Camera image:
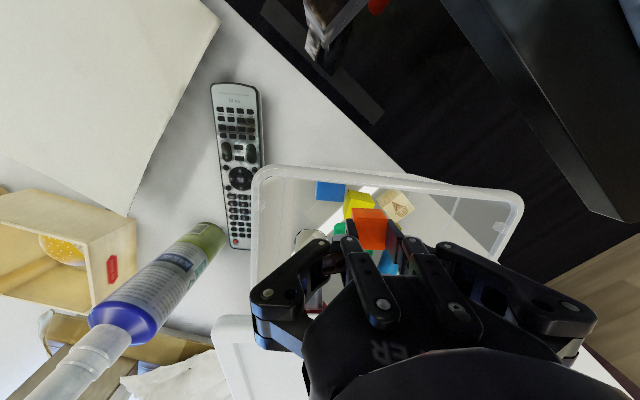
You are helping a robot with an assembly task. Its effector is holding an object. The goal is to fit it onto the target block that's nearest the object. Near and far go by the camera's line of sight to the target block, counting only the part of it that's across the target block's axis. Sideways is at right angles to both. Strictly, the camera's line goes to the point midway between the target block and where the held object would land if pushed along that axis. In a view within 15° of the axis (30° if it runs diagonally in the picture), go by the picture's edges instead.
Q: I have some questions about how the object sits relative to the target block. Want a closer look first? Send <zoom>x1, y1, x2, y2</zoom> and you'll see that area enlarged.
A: <zoom>300, 170, 400, 270</zoom>
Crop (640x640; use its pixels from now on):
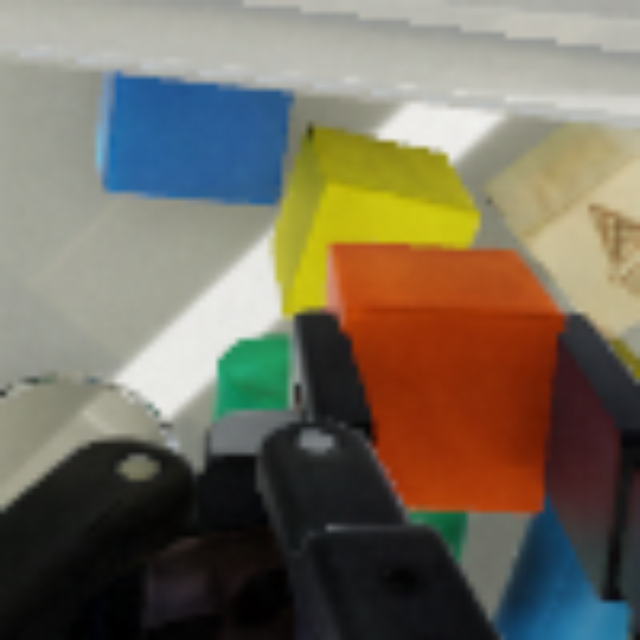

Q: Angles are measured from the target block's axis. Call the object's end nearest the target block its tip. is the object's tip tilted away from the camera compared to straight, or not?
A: yes

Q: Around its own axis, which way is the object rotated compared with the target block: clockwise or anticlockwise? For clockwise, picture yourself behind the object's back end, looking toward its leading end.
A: anticlockwise

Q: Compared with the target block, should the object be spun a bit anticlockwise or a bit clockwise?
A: clockwise

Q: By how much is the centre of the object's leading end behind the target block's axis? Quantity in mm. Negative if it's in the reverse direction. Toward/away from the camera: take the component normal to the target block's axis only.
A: -8.8
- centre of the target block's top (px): (382, 268)
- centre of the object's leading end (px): (414, 334)
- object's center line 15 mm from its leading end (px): (433, 373)
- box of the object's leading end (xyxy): [315, 238, 518, 426]
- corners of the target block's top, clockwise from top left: (326, 180), (485, 214), (434, 351), (282, 320)
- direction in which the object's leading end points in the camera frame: [0.05, -0.27, 0.96]
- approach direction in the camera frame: [0.00, -0.38, 0.93]

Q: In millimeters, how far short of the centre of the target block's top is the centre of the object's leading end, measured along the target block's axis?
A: Unclear from this far: roughly 32 to 56 mm. A closer look would help.
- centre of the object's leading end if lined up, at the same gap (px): (430, 379)
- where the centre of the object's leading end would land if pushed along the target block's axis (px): (367, 229)
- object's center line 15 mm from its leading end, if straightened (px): (436, 385)
